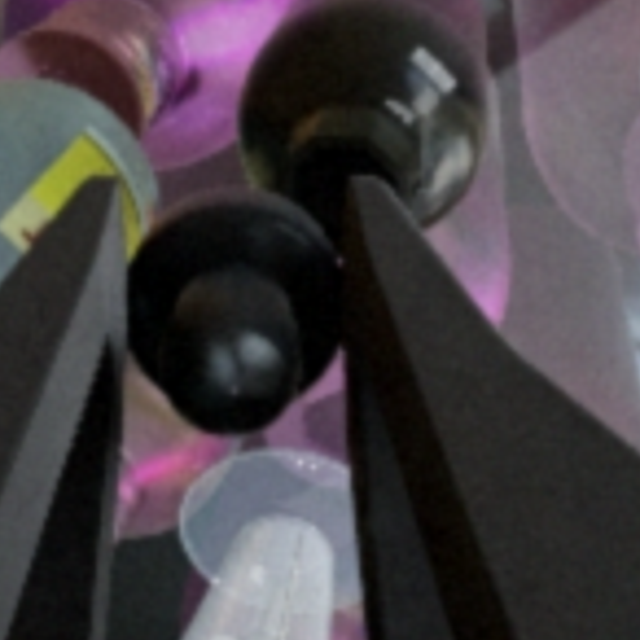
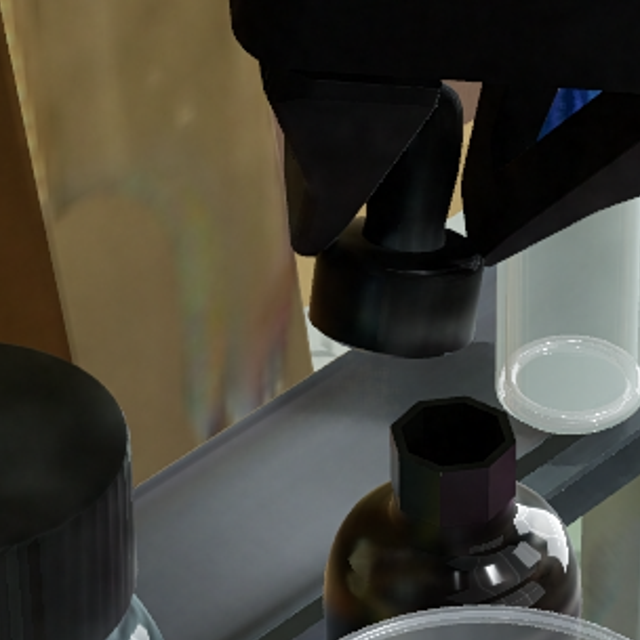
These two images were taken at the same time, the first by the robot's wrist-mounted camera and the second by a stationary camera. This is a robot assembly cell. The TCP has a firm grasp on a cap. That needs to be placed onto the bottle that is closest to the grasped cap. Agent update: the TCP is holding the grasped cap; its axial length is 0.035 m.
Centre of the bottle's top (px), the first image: (340, 198)
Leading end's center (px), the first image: (235, 285)
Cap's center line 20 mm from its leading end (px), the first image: (232, 336)
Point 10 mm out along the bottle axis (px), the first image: (330, 233)
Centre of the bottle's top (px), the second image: (452, 433)
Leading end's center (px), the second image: (390, 331)
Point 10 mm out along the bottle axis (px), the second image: (452, 374)
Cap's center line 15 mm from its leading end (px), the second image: (404, 224)
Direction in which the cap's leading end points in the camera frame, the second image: [-0.13, 0.94, 0.32]
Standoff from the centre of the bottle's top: 19.9 mm
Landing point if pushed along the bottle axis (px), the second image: (391, 450)
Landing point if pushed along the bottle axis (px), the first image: (267, 210)
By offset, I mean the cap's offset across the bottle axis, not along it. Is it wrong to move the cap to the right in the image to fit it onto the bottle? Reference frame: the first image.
No
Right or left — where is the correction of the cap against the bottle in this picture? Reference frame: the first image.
Right
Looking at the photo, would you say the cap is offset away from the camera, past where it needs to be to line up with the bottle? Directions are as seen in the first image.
Yes
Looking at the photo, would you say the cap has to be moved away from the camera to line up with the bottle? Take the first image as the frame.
No
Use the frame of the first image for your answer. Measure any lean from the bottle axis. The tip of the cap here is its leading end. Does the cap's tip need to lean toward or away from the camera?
It needs to lean toward the camera.
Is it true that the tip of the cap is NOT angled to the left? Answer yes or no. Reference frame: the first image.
no
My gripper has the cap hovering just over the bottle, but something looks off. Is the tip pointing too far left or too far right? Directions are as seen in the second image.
Too far left.
